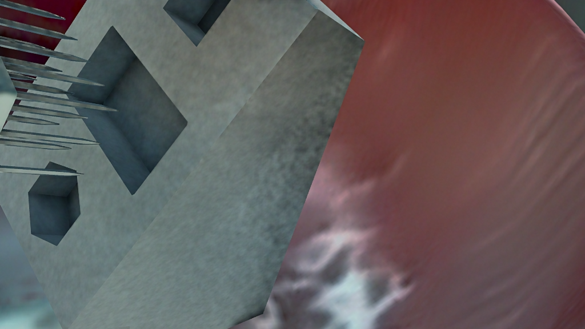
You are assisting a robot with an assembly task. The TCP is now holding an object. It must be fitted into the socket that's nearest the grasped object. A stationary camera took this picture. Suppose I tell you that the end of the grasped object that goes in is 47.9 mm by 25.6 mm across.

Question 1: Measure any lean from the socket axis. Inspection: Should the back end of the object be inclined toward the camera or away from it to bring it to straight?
The back end should be inclined 8° toward the camera.
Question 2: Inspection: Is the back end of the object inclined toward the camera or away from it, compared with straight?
The back end is inclined 8° away from the camera.
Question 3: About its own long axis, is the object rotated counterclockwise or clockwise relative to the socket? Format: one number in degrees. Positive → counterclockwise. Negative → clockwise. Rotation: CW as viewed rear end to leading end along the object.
-1
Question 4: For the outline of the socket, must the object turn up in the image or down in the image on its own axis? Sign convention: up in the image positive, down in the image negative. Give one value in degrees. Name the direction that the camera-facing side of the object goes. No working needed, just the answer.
1
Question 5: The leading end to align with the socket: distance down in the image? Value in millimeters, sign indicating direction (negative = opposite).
-0.1
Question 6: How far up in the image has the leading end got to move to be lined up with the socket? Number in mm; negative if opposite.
0.1
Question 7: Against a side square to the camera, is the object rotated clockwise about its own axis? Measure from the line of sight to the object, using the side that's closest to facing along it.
Yes
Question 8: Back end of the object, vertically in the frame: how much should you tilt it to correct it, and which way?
6°, up
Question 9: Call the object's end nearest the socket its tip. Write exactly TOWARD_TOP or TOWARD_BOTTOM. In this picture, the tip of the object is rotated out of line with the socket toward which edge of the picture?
TOWARD_TOP
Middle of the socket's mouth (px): (121, 107)
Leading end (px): (74, 93)
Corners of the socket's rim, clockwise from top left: (112, 24), (188, 122), (132, 196), (65, 93)
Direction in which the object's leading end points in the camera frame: [0.67, 0.07, 0.74]
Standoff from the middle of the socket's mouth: 19.0 mm
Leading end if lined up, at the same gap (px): (73, 93)
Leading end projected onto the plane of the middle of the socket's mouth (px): (122, 107)
